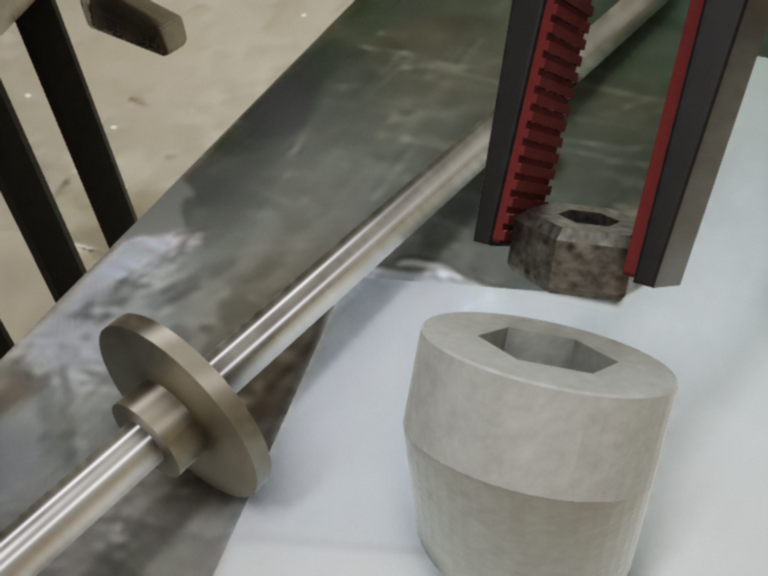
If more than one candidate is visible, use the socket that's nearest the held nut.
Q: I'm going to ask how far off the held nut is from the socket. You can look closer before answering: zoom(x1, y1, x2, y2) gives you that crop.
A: zoom(438, 110, 768, 440)
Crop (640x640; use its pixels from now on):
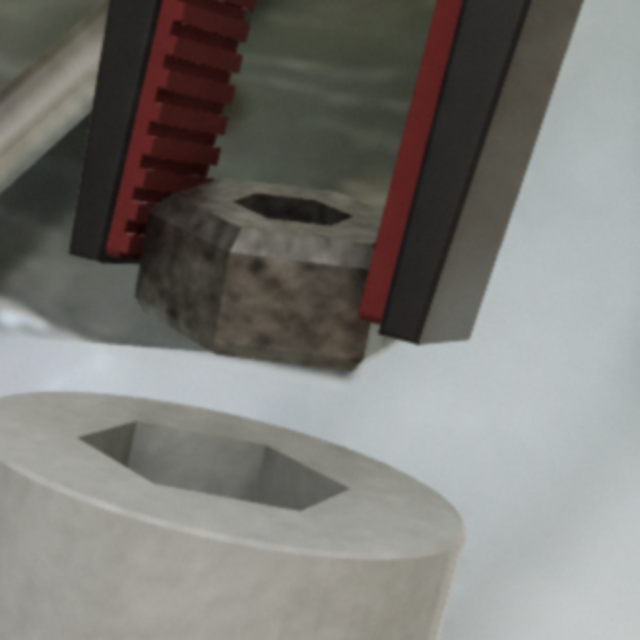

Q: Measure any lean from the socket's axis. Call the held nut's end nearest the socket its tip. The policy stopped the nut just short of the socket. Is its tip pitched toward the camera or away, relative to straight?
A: Its tip is pitched away from the camera.

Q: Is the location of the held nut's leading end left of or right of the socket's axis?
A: right

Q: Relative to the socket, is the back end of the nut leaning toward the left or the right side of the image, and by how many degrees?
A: Toward the left side, 2 degrees

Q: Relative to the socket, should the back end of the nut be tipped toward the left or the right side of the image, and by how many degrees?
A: Toward the right side, 2 degrees

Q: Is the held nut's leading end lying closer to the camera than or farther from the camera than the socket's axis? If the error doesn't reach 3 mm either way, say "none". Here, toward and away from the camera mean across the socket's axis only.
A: none

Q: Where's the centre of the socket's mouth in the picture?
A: (213, 463)

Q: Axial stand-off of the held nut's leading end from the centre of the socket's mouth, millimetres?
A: 19.1 mm

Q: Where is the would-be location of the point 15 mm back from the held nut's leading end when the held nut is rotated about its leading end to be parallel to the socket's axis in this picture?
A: (297, 211)

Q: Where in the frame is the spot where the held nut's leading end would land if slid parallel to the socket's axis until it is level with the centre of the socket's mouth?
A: (238, 471)
